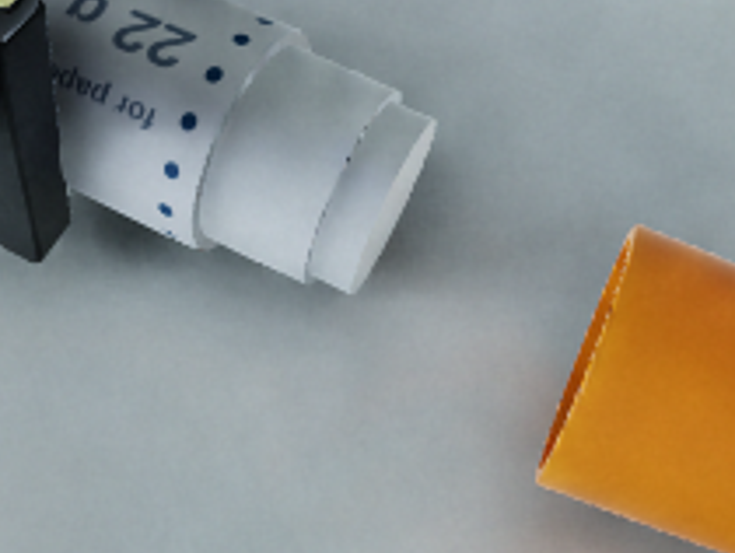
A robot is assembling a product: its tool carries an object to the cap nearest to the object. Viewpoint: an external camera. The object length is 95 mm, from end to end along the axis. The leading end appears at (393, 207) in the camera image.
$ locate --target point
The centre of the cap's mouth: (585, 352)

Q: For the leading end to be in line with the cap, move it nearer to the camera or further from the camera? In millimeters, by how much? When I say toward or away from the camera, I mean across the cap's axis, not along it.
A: Unclear from this view: somewhere between 17.0 mm nearer and 4.0 mm further. I'd look again from closer, or from another side.
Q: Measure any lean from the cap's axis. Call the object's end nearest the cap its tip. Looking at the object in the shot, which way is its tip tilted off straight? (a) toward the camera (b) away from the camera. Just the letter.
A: b
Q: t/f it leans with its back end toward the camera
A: true
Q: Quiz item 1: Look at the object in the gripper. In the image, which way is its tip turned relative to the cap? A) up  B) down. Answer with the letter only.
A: B
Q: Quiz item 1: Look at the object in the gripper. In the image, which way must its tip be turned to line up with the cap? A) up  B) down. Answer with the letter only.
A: A
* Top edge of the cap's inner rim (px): (630, 236)
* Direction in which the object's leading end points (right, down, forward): [0.90, 0.43, 0.05]
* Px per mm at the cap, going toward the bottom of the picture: 10.1
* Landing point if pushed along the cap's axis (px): (606, 287)
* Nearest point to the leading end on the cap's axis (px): (354, 263)
